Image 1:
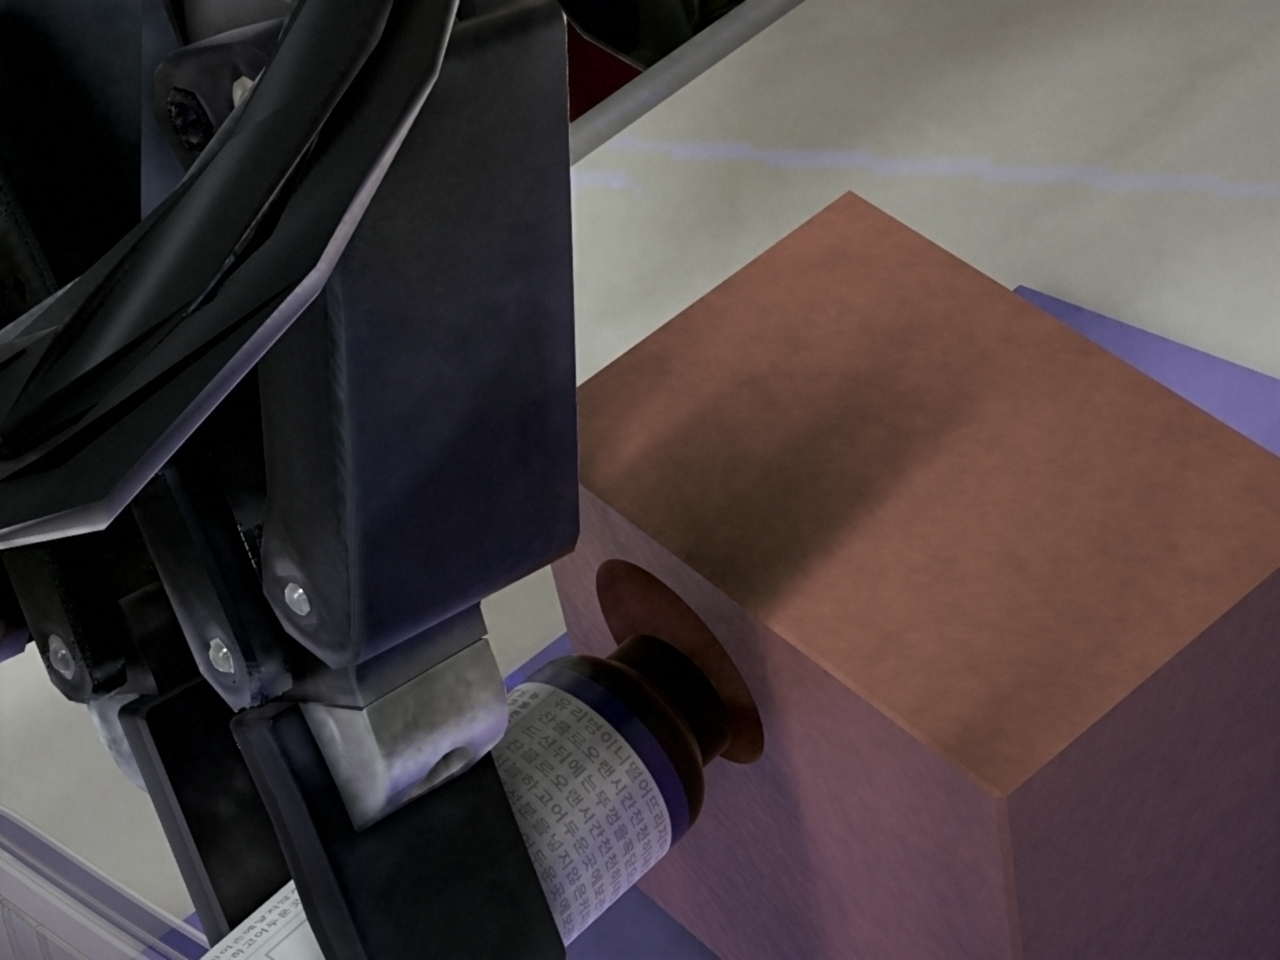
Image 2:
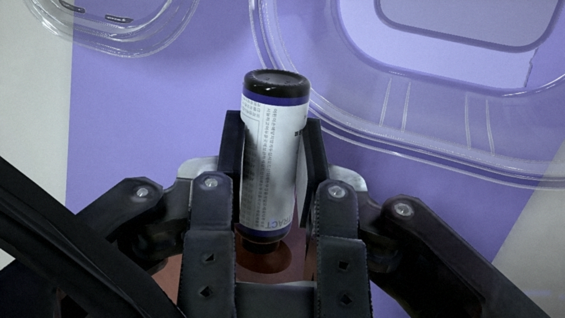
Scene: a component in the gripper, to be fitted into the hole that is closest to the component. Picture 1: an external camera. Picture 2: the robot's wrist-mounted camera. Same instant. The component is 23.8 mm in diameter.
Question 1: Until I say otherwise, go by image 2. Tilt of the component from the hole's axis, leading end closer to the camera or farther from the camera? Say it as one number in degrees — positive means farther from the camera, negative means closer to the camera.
1
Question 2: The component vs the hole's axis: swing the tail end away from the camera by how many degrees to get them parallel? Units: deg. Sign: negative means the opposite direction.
1
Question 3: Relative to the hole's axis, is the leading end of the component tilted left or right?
right
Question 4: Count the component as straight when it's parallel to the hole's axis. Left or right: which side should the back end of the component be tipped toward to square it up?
Right
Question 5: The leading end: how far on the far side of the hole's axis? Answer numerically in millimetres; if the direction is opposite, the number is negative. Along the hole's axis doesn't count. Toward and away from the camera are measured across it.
2.3
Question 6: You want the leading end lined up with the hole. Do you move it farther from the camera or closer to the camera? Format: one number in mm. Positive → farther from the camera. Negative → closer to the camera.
-2.3
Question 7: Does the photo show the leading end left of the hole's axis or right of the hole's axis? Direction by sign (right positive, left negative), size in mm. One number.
-1.0
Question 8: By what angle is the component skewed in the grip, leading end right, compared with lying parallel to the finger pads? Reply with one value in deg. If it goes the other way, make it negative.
-1
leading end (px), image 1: (675,694)
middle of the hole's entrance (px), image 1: (678,662)
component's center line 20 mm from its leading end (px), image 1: (550,806)
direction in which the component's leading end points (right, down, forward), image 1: [0.67, -0.56, 0.49]
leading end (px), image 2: (259,242)
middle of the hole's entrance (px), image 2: (259,250)
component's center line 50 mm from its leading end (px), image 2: (272,130)
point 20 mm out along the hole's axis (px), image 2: (271,210)
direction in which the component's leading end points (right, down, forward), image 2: [-0.11, 0.89, 0.43]
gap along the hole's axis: 2.4 mm
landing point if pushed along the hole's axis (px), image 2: (258,246)
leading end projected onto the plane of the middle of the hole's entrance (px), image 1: (692,681)
